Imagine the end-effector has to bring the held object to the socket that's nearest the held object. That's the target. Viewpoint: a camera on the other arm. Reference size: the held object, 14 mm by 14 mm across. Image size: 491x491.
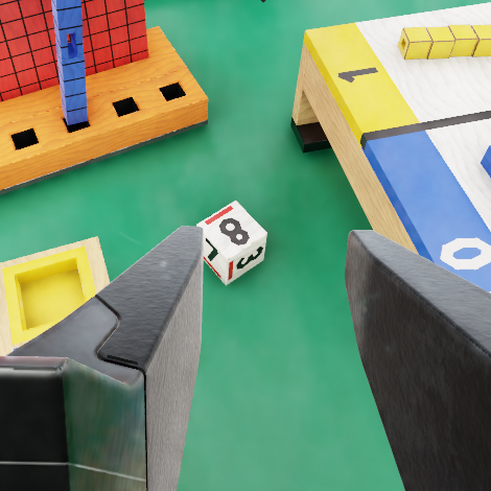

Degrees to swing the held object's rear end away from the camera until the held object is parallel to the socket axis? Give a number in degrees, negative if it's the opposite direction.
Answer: 4

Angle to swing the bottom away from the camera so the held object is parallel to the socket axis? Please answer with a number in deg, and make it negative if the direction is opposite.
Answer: -4

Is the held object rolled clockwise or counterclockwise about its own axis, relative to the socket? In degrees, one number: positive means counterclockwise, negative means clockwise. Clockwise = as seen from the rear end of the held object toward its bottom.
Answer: -2

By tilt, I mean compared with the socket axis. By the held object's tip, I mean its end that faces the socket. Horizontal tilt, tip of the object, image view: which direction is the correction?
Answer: Right

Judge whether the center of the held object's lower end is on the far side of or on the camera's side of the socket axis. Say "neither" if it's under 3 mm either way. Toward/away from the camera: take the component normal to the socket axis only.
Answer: neither

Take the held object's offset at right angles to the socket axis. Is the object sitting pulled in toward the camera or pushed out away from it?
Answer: Pushed out away from the camera, 2 mm.

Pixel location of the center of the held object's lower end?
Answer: [75, 116]

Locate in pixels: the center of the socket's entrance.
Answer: [76, 121]

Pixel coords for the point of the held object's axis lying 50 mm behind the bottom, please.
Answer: [70, 62]

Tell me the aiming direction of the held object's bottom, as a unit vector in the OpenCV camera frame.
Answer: [-0.10, 0.64, 0.76]

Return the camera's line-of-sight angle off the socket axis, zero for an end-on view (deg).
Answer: 45 degrees

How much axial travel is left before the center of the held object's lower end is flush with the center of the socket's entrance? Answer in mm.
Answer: 3 mm

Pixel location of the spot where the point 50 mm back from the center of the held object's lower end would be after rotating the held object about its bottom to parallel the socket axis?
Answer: [63, 60]

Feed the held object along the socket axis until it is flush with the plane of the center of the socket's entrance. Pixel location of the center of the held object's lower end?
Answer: [75, 119]
